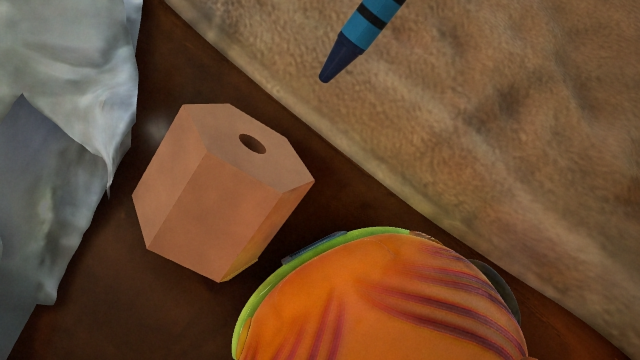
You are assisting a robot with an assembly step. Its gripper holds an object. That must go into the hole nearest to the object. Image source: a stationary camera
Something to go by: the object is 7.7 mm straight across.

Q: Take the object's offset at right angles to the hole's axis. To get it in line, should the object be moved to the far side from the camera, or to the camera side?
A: To the far side from the camera, 9.1 mm.
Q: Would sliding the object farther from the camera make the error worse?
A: No
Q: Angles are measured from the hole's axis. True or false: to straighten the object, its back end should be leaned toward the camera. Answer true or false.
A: false
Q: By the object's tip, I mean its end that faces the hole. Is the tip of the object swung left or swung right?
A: It's swung left.
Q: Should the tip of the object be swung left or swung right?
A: It should be swung right.
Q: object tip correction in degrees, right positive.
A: 3.2
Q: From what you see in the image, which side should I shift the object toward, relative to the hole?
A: The left
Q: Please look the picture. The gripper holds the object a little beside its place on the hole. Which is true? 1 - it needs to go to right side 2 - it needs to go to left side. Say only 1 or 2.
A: 2
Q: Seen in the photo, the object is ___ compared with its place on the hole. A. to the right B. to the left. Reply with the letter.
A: A
